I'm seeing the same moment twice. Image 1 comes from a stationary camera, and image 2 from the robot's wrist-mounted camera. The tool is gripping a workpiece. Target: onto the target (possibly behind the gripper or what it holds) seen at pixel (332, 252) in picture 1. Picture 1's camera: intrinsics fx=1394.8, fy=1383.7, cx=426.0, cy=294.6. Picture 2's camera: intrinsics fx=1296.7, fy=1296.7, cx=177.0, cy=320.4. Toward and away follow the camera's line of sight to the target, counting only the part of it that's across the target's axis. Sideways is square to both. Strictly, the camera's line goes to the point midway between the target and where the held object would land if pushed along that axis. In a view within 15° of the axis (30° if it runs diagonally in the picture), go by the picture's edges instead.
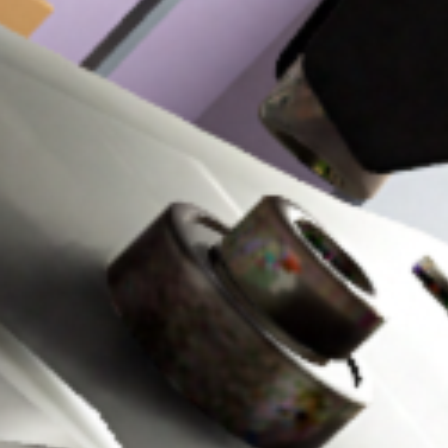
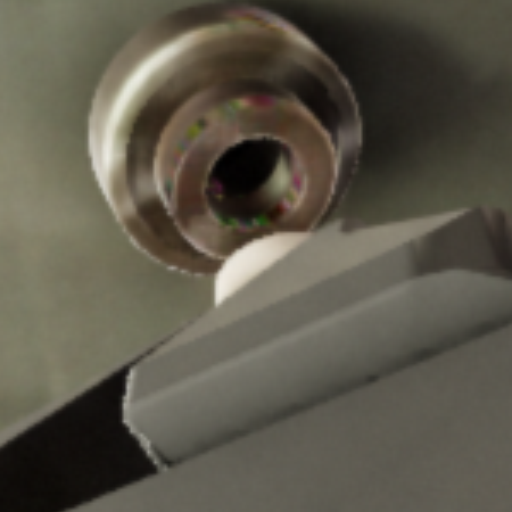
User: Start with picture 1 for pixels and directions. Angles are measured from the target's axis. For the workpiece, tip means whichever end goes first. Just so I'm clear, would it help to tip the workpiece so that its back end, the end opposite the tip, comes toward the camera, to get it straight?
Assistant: Yes
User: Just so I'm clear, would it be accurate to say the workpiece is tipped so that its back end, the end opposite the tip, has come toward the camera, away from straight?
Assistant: No
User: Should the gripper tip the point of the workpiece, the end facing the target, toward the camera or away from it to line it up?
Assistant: Away from it
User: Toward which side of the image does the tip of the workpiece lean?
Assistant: Right
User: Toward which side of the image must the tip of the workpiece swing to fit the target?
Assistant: Left
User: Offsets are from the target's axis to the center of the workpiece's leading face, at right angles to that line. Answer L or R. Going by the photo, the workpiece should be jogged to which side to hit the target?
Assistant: R
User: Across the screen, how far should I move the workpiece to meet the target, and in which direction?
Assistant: 8.8 mm to the right
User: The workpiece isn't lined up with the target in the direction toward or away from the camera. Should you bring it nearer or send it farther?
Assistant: Nearer
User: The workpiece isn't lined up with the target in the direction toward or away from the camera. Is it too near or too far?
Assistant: Too far
